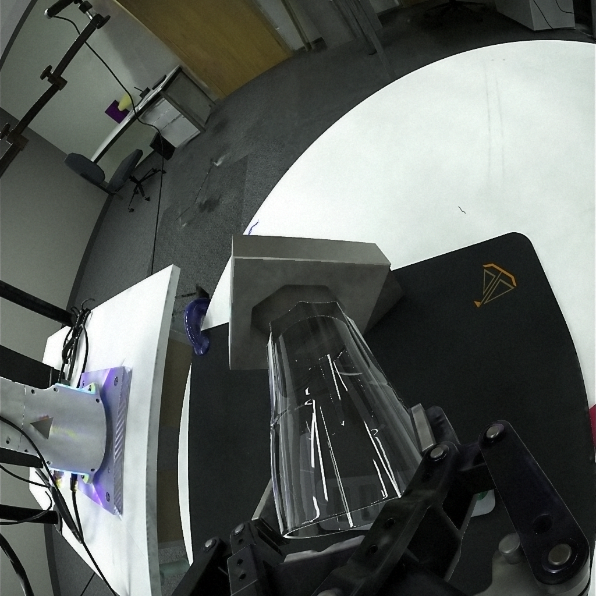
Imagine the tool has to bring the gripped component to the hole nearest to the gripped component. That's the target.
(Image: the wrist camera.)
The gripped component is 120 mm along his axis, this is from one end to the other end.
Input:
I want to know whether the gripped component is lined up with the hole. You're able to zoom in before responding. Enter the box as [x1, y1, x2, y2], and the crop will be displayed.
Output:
[160, 200, 520, 560]
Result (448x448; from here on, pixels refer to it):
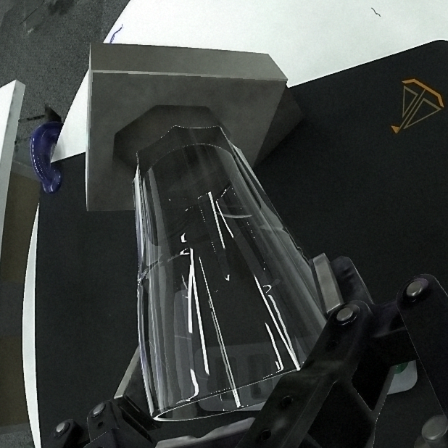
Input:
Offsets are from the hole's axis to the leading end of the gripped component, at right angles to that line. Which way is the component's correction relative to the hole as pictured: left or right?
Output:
Left
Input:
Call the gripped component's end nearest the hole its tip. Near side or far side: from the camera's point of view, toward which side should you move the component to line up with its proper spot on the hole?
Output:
Near side
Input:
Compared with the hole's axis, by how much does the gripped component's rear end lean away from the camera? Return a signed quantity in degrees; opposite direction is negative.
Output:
0
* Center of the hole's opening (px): (171, 152)
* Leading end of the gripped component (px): (186, 165)
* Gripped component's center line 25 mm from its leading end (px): (197, 201)
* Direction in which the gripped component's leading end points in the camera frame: [-0.19, -0.62, 0.76]
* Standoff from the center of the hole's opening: 6 mm
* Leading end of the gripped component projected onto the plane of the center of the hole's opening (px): (183, 157)
